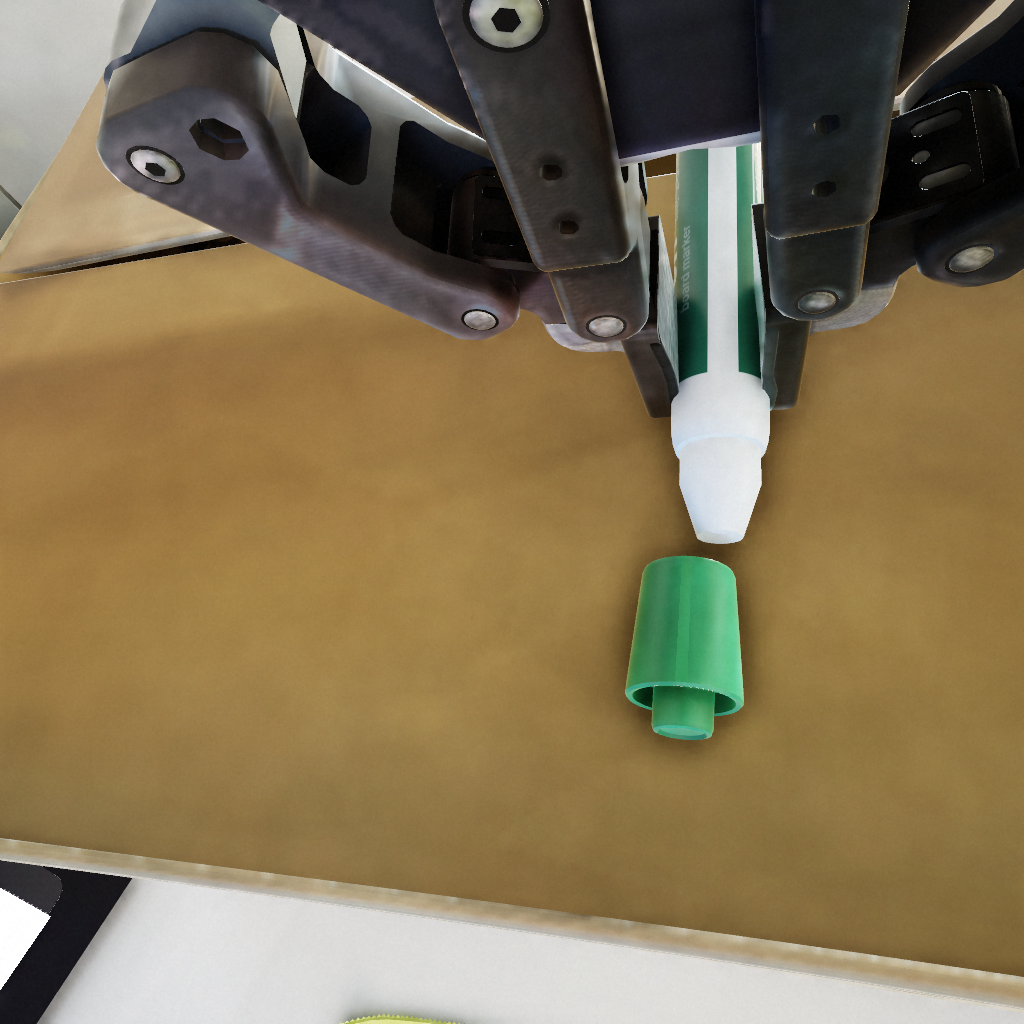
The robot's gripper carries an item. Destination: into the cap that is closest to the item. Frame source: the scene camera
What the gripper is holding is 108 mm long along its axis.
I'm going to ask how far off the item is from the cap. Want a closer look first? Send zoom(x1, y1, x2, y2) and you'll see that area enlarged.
zoom(580, 280, 890, 590)
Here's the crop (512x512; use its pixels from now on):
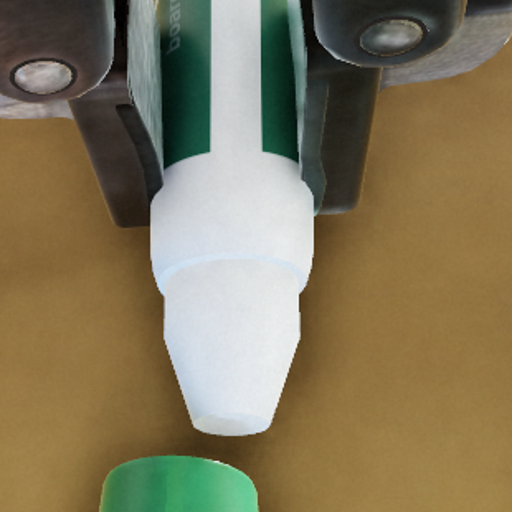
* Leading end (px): (231, 424)
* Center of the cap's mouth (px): (179, 486)
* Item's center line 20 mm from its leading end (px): (231, 255)
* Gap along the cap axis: 6.3 mm

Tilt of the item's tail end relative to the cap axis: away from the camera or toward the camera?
Toward

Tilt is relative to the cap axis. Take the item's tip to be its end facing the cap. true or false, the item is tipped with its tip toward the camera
false

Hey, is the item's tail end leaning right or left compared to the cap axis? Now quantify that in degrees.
1° left

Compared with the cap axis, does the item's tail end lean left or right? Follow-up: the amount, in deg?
1° left

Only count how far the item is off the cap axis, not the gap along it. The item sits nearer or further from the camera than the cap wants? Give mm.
Nearer, 3.0 mm.

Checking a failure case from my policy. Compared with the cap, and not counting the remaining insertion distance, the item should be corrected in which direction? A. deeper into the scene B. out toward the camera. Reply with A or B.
A

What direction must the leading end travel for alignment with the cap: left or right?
Left

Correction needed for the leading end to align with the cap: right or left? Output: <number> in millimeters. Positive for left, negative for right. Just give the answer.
5.2
